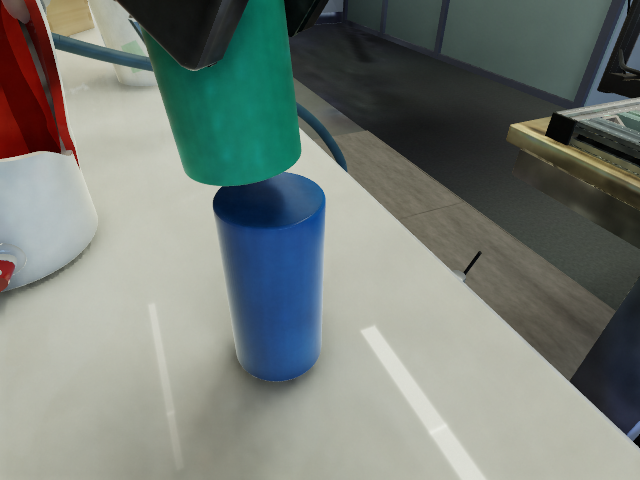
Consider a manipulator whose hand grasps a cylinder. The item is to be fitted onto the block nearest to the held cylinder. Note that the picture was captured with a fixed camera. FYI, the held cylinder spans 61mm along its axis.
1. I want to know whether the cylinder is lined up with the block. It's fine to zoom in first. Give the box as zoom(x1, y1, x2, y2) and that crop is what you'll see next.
zoom(70, 10, 380, 320)
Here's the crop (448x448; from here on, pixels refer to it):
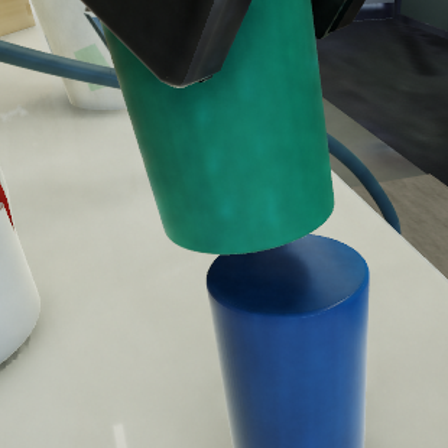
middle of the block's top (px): [288, 269]
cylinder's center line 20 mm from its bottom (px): [226, 96]
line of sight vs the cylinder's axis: 66.3 deg
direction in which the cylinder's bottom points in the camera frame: [0.08, 0.80, 0.59]
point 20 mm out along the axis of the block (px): [281, 162]
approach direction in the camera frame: [-0.02, 0.80, 0.60]
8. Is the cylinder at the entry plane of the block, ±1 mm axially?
no
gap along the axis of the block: 9.8 mm
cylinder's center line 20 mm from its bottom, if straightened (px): [239, 96]
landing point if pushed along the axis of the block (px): [255, 263]
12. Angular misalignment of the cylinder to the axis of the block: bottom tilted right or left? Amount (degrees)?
right, 5.6 deg
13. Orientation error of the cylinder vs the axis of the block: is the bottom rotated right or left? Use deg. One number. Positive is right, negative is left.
+5.6
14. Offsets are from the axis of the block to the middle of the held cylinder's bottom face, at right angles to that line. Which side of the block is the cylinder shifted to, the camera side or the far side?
The far side, 2.9 mm.
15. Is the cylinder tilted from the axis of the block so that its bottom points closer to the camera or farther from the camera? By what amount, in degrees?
closer, 1.4 deg
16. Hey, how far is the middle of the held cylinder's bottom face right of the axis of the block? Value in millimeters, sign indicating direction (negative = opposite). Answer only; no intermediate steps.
-5.8
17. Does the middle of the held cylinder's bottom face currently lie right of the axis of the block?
no
